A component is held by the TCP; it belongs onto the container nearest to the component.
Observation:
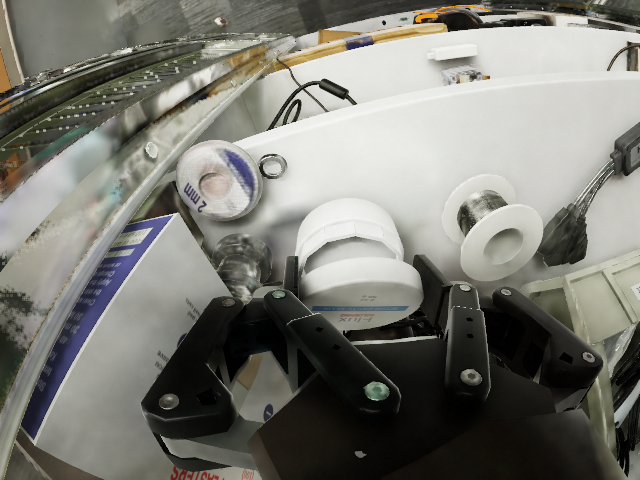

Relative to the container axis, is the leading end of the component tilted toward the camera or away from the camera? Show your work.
If it were straight, the component would be seen about 48° from end-on
It's seen about 65° from end-on
Its rear end leans 65 - 48 = 17° away from the camera, so its leading end points toward the camera
So: Toward
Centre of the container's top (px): (351, 275)
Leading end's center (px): (358, 288)
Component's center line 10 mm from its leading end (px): (360, 305)
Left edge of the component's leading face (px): (297, 294)
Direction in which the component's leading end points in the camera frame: [-0.04, -0.82, 0.57]
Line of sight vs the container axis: 46°
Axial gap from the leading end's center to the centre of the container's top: 9.0 mm
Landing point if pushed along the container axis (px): (356, 275)
